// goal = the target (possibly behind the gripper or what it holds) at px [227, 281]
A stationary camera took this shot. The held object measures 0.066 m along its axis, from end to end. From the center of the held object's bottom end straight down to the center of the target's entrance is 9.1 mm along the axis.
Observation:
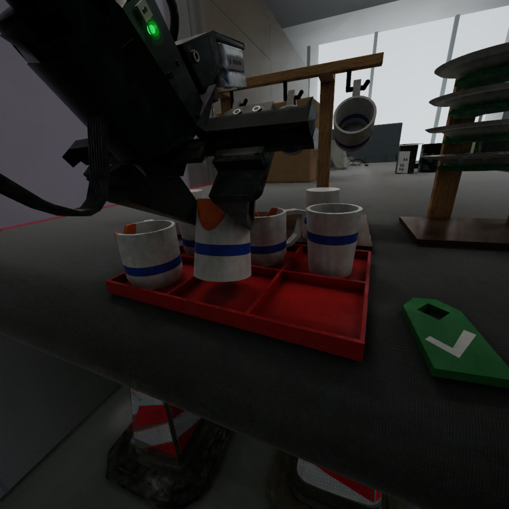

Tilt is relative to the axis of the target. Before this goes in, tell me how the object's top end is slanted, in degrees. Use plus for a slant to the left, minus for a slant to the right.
-6.5°
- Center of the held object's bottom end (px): [222, 273]
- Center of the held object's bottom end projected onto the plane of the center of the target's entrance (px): [223, 282]

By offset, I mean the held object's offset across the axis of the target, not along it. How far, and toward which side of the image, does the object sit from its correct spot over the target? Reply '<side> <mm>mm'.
left 3.7mm

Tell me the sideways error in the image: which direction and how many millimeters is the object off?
Left, 3.7 mm

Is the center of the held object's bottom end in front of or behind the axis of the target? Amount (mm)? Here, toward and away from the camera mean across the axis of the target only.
1.3 mm in front
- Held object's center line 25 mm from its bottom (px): [223, 246]
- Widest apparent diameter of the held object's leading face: 58 px
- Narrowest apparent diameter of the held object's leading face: 15 px

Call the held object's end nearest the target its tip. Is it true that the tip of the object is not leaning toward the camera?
No

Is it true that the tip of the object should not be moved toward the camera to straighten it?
Yes
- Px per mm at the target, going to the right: 1.1
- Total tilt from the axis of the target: 12.4°
